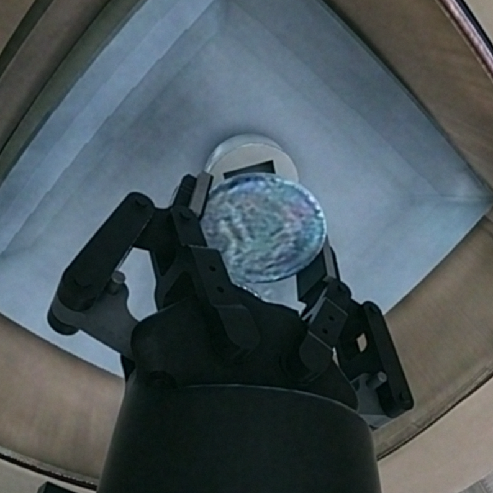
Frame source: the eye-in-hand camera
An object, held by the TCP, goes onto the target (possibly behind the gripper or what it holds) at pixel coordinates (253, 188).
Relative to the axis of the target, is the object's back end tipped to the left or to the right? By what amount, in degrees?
12 deg left
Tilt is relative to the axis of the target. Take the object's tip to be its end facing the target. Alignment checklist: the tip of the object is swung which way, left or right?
right
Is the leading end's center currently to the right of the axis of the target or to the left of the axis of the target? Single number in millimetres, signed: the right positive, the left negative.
-5.6
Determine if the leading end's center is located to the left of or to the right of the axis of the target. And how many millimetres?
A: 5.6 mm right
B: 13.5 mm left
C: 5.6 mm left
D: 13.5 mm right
C
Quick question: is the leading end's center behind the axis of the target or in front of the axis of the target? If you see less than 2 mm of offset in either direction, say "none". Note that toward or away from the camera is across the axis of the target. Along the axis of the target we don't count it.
in front
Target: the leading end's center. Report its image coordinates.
(259,229)
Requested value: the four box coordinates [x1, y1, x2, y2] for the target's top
[204, 143, 299, 228]
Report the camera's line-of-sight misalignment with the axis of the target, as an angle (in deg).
31
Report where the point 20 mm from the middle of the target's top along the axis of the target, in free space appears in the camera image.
(259,204)
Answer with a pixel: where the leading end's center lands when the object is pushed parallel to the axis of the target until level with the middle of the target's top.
(239,178)
